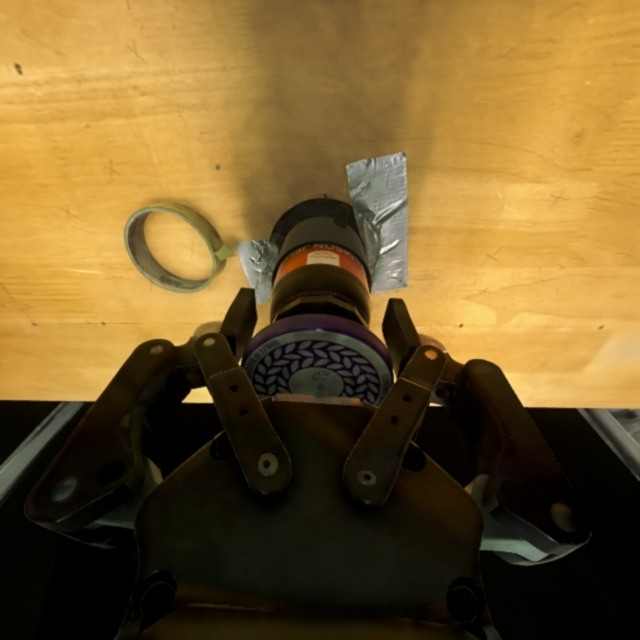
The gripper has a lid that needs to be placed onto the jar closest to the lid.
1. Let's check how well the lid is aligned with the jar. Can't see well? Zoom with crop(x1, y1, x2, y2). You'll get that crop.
crop(190, 170, 460, 440)
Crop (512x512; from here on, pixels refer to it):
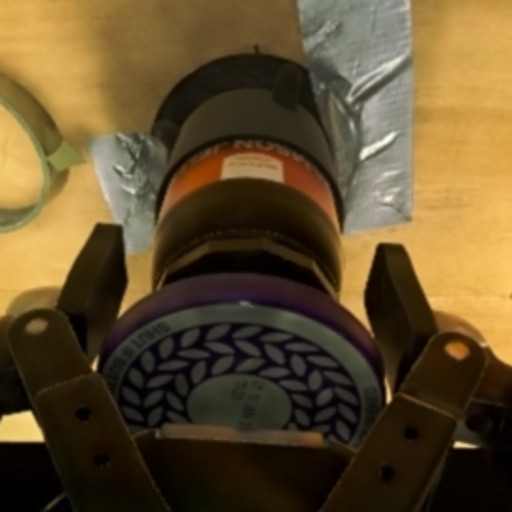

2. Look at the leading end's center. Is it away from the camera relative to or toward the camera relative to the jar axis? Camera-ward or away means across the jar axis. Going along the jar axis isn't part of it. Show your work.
Leading end at (240, 388), jar at (244, 331)
Gap along the axis ≈ 37.2 mm
Pushed straight on, it lands at (244, 294)
Its miss has a component of 36.1 px toward the camera
Scale that way ≈ 2.57 px/mm
Offset = 36.1 / 2.57 = 14.0 mm
Answer: Toward

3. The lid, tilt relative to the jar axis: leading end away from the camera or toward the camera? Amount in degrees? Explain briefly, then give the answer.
If it were straight, the lid would be seen about 47° from end-on
It's seen about 47° from end-on
Its back end leans 47 - 47 = 0°
Answer: 0 degrees

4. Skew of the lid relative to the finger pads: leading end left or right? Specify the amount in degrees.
0 degrees
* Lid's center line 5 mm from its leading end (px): (239, 405)
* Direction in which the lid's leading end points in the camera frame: [0.03, -0.58, 0.82]
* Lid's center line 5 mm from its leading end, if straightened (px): (239, 405)
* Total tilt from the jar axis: 0 degrees
